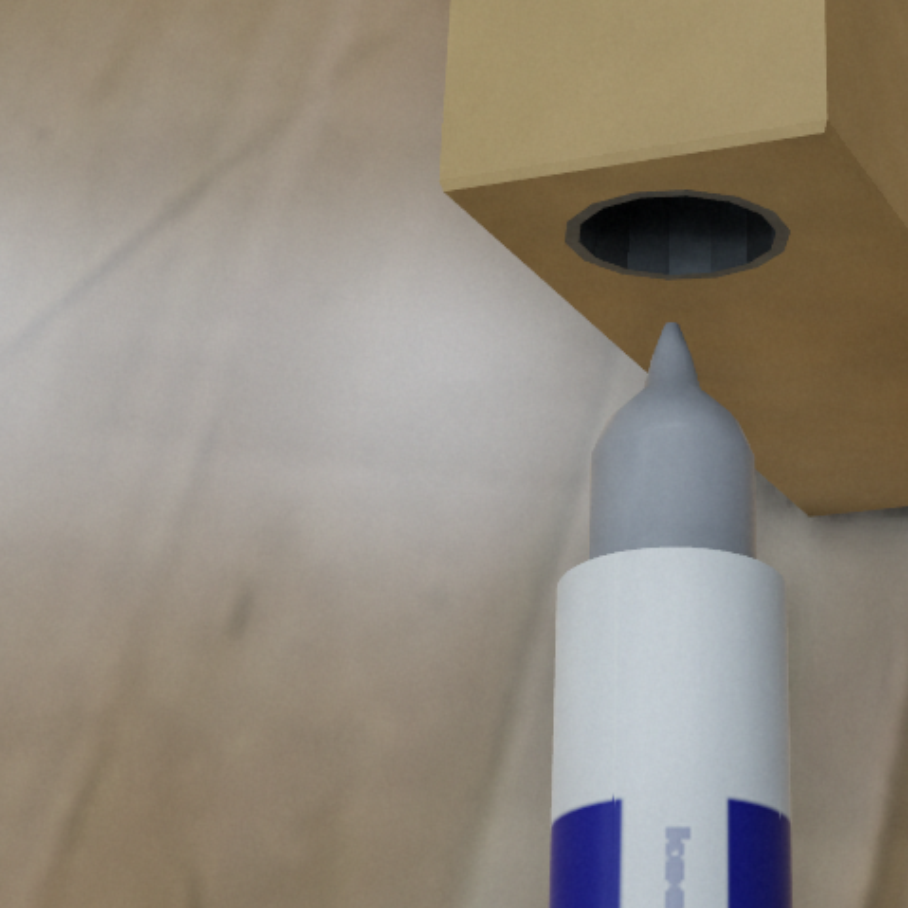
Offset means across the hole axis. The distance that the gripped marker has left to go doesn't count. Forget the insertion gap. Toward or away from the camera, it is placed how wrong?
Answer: Too far away from the camera
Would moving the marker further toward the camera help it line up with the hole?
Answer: Yes
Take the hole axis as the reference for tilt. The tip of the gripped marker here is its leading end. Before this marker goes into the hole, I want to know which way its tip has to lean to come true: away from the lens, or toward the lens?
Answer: Toward the lens
